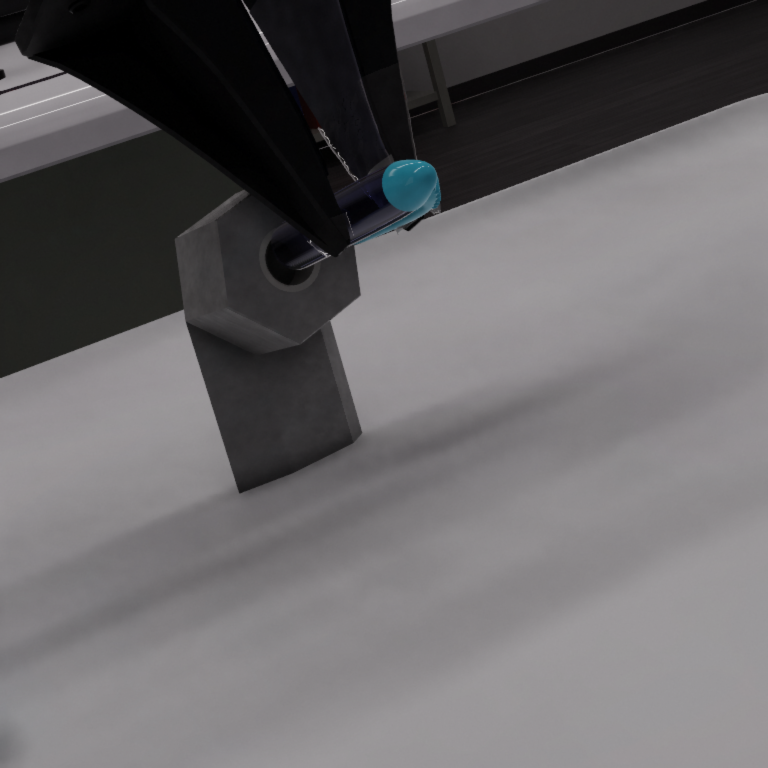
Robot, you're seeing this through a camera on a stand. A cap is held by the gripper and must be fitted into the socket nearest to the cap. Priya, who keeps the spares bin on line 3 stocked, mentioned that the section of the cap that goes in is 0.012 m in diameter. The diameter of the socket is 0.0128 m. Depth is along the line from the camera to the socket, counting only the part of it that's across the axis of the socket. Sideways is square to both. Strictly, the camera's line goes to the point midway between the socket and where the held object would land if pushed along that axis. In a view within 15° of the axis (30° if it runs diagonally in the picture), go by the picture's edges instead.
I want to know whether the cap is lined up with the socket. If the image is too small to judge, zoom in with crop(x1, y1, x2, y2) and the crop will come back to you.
crop(220, 190, 380, 350)
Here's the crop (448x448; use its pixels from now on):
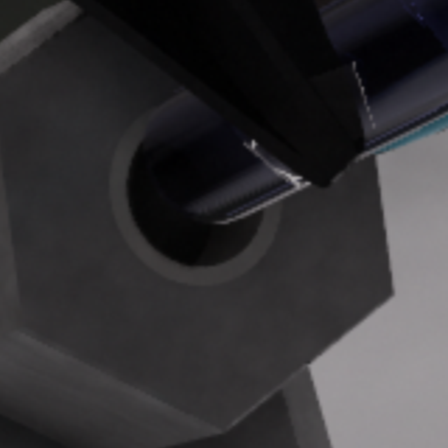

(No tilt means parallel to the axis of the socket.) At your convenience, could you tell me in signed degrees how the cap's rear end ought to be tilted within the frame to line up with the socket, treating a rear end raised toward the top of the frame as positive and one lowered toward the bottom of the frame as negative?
-3°

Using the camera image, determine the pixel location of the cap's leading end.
(208, 154)

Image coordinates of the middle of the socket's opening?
(196, 191)

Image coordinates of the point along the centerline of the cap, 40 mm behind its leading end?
(418, 41)

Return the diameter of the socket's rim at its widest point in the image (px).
152 px

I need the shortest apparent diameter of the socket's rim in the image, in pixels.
135 px

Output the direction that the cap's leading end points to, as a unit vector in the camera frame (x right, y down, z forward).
[-0.45, 0.14, 0.88]

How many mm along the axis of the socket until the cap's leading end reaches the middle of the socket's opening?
4.1 mm

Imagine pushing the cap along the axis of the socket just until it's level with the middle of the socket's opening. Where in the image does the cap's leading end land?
(188, 162)
